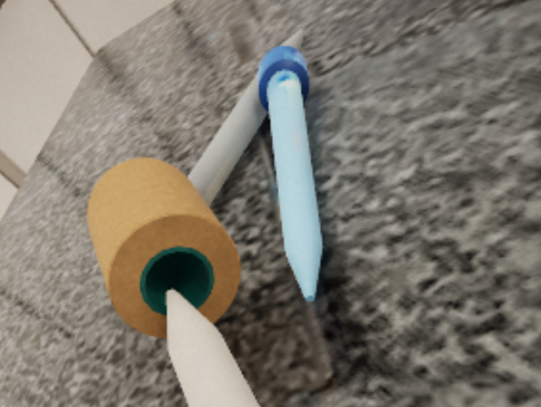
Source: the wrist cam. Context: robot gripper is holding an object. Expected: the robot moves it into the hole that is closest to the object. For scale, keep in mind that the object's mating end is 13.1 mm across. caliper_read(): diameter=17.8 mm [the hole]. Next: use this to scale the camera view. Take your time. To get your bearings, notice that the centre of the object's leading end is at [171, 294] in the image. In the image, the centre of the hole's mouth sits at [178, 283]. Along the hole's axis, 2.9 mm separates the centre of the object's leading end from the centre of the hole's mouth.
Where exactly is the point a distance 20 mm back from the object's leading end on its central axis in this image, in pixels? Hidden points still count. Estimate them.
[192, 340]

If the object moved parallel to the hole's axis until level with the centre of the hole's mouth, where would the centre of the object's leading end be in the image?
[169, 288]

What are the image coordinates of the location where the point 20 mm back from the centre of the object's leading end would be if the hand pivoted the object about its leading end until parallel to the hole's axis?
[193, 339]

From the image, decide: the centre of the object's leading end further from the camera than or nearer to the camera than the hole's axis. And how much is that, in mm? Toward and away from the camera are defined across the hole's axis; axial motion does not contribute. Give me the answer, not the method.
further, 0.1 mm

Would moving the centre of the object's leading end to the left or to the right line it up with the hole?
right

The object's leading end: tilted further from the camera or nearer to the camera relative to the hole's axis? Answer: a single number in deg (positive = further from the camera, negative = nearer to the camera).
-1
